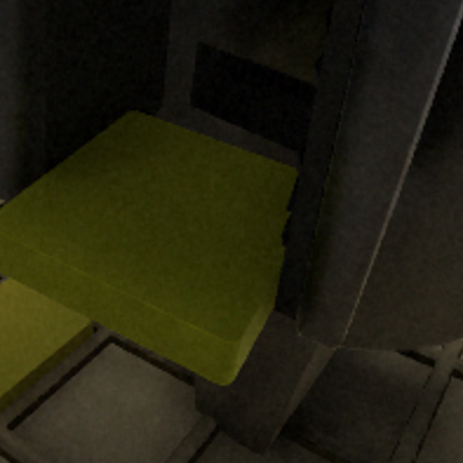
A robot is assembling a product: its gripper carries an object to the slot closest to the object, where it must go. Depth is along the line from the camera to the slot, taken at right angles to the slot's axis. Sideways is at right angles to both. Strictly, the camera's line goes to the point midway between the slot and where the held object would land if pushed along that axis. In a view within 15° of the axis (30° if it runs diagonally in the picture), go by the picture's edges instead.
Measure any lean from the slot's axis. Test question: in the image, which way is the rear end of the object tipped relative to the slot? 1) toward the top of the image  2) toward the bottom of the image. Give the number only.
2

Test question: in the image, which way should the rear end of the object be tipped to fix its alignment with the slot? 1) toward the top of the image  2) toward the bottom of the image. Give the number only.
1

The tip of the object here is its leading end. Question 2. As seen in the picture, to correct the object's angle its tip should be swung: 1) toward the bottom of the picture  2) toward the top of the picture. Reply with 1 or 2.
1

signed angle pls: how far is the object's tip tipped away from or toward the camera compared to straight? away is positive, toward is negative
+4°
